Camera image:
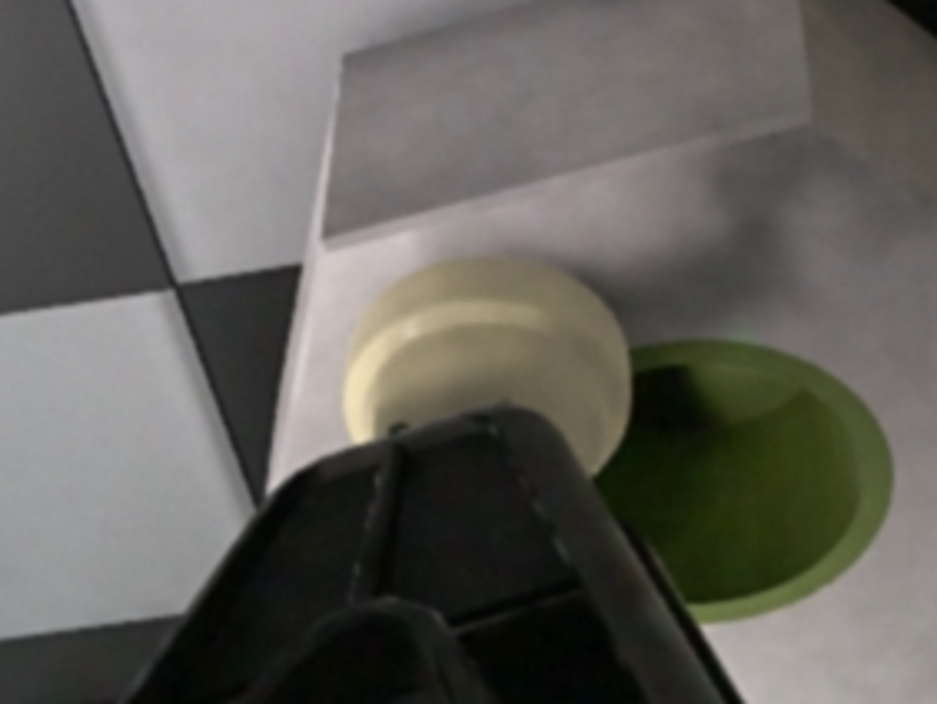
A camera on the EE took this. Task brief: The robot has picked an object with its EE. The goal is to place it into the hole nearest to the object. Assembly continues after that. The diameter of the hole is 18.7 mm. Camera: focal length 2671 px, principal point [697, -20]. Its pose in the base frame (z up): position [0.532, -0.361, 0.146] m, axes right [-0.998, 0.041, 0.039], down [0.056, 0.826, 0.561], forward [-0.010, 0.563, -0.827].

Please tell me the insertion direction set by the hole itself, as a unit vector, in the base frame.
[0.00, 0.00, -1.00]
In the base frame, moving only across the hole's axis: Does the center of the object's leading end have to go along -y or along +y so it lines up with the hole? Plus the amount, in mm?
+y, 10.4 mm
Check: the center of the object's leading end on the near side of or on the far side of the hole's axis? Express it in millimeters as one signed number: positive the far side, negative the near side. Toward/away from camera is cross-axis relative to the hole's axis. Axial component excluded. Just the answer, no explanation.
-9.8
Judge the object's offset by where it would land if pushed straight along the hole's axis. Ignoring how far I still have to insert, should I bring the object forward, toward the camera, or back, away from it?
I should bring it back.
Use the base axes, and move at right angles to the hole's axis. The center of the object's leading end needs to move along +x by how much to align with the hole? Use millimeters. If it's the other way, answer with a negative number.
-10.8
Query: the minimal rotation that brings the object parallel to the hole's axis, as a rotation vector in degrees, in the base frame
[0, 0, 0]
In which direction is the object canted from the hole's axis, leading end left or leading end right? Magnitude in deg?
0°
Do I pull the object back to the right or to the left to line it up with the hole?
right
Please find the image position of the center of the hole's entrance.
[696, 488]
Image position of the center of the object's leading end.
[488, 360]
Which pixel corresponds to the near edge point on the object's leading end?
[484, 252]
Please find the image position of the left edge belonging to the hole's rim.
[528, 491]
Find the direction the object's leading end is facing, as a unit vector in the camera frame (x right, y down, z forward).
[-0.04, -0.56, 0.83]
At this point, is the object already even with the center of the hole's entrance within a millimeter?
yes
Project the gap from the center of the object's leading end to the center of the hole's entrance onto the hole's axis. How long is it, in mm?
0.0 mm
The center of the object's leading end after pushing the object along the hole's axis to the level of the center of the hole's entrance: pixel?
[488, 360]
